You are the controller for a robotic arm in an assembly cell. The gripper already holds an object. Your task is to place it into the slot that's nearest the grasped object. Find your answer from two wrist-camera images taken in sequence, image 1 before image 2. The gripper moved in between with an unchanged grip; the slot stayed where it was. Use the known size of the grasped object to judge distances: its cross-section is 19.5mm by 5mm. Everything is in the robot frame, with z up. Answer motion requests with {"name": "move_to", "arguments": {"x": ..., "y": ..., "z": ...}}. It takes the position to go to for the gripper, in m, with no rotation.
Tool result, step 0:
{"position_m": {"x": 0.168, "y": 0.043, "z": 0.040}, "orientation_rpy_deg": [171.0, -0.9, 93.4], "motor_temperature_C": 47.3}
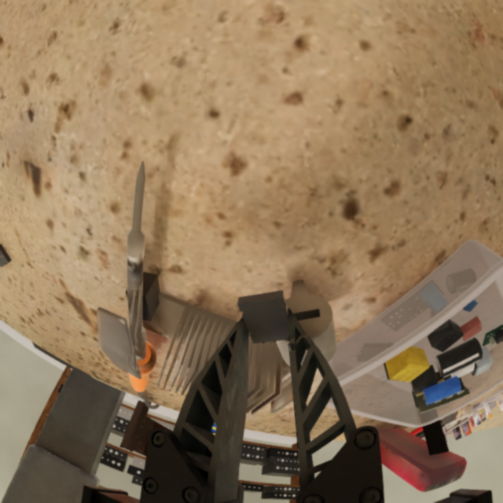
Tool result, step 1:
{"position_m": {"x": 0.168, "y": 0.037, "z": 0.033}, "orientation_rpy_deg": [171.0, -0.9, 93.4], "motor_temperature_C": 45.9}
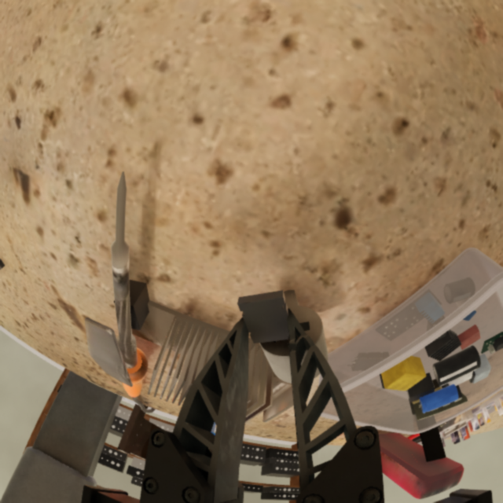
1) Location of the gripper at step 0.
{"x": 0.168, "y": 0.043, "z": 0.040}
